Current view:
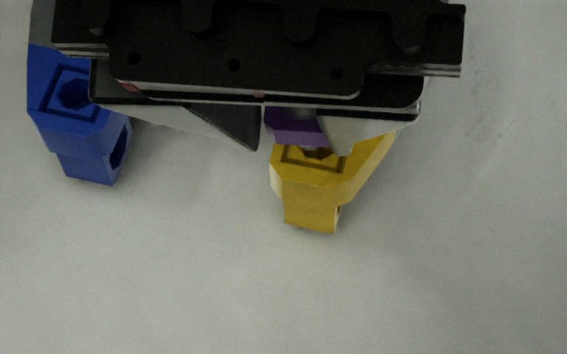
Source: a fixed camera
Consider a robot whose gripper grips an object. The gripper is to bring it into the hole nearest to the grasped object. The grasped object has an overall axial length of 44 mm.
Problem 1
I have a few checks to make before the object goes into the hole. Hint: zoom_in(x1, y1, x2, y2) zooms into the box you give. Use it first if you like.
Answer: zoom_in(250, 60, 380, 190)
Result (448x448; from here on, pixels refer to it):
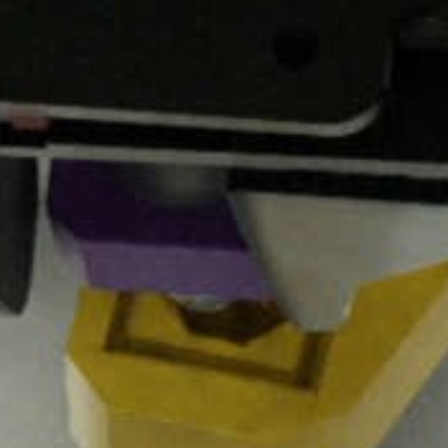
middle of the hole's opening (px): (232, 280)
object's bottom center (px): (208, 285)
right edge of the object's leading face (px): (242, 284)
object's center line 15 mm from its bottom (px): (197, 220)
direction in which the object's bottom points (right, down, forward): [0.09, 0.35, 0.93]
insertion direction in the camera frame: [0.02, 0.47, 0.88]
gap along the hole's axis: 7.3 mm
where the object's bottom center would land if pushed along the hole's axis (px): (208, 324)
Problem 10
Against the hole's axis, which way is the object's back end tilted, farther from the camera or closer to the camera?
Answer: closer
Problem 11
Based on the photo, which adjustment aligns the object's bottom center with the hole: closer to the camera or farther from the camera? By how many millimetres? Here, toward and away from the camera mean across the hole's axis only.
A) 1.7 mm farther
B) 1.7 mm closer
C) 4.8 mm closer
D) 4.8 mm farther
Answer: D
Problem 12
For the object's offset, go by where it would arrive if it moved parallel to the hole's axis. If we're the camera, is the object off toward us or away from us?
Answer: toward us
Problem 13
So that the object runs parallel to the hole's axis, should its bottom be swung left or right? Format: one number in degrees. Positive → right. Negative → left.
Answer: -3
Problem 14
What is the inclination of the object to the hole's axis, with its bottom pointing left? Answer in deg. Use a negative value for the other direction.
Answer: -3
